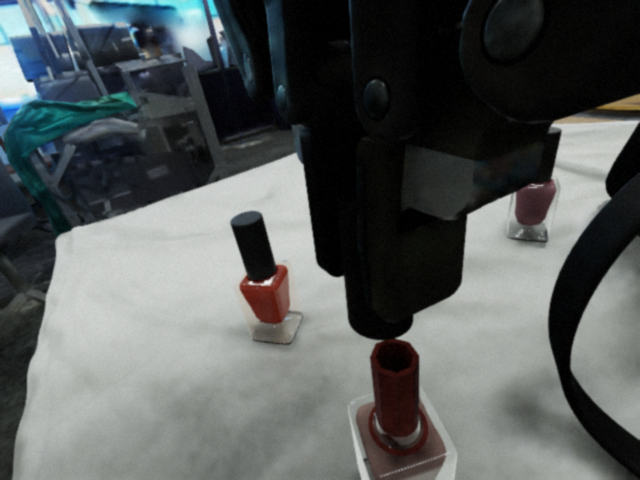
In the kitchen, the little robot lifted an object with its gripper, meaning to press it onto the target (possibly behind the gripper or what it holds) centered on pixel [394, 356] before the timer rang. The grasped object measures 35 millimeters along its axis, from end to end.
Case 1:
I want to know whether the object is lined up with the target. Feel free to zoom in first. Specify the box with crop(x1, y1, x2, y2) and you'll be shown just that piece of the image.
crop(310, 230, 460, 380)
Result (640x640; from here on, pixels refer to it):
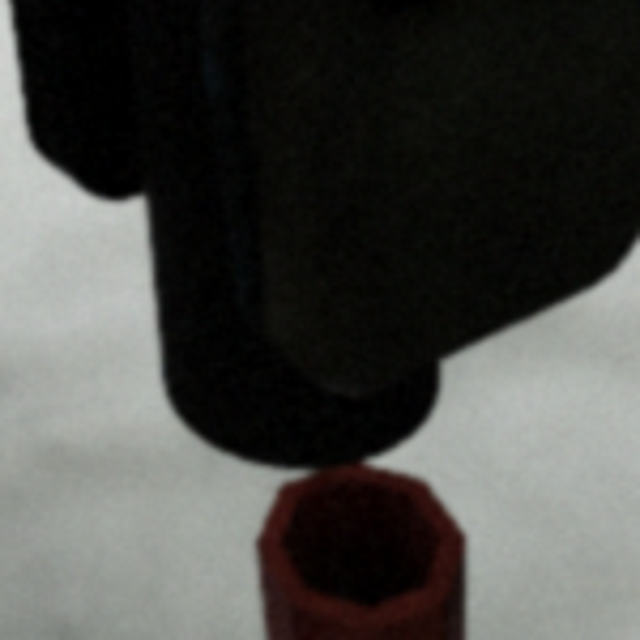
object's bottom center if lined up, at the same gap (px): (354, 429)
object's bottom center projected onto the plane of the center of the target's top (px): (307, 481)
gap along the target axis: 9.7 mm
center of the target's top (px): (359, 539)
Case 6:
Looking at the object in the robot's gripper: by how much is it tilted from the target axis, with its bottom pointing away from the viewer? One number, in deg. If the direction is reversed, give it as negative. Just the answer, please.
-4
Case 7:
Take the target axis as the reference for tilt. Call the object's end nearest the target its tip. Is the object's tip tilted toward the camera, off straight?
Yes.
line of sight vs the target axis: 39°
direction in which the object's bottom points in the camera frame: [0.11, 0.88, 0.45]
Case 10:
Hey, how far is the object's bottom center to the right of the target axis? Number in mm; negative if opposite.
-3.1
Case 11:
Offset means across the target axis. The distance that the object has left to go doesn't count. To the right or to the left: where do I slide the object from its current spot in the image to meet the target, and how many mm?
To the right, 3.1 mm
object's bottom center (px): (299, 373)
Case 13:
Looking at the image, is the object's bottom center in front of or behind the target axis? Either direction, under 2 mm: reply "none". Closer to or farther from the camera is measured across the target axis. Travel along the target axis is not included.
behind
